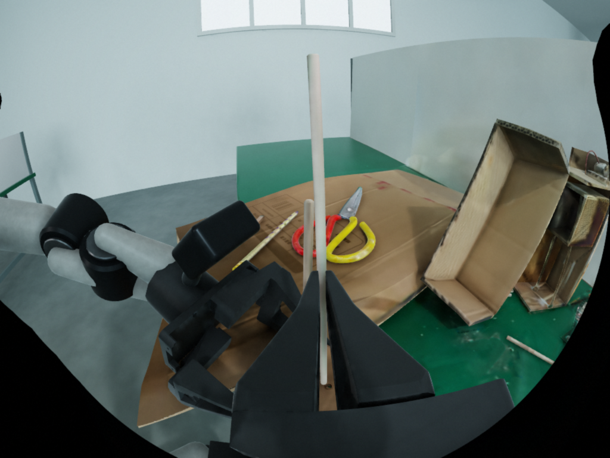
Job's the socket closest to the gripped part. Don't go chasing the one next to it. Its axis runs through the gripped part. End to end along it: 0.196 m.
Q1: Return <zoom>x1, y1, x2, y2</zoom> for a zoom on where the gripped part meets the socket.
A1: <zoom>270, 340, 370, 440</zoom>
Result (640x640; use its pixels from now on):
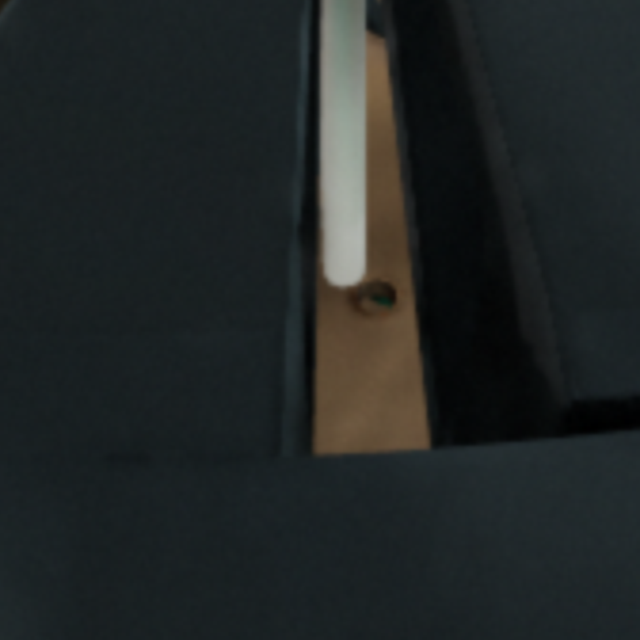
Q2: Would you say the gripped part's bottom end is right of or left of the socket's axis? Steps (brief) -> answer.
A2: Lower end at [344, 272], socket at [376, 296]
Gap along the axis ≈ 2.6 mm
Pushed straight in, it lands at [343, 282]
Its miss has a component of 33.5 px left
Scale that way ≈ 8.85 px/mm
Offset = 33.5 / 8.85 = 3.8 mm
Final answer: Left
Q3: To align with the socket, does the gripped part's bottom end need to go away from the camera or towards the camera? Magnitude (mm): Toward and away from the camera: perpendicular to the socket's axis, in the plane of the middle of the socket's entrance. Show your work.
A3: Lower end at [344, 272], socket at [376, 296]
Gap along the axis ≈ 2.6 mm
Pushed straight in, it lands at [343, 282]
Its miss has a component of 12.6 px away from the camera
Scale that way ≈ 7.36 px/mm
Offset = 12.6 / 7.36 = 1.7 mm
Final answer: Towards, 1.7 mm
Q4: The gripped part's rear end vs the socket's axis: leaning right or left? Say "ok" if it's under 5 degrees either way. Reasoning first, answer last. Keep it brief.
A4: Lower end at [344, 272]
30 mm back along its center line: [342, 129]
If it were straight, that would be at [348, 129]
The difference has a component of 5.9 px left
At about 10.0 px/mm, that's 5.9 / 10.0 = 0.6 mm
Its rear end leans asin(0.6 / 30) = 1° that way, so its lower end points right
Final answer: ok
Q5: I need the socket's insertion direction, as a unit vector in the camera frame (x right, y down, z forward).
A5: [0.04, 0.88, 0.48]
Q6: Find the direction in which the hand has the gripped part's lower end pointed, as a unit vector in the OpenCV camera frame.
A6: [0.05, 0.88, 0.48]
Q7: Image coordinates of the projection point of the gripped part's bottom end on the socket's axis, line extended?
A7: [377, 285]
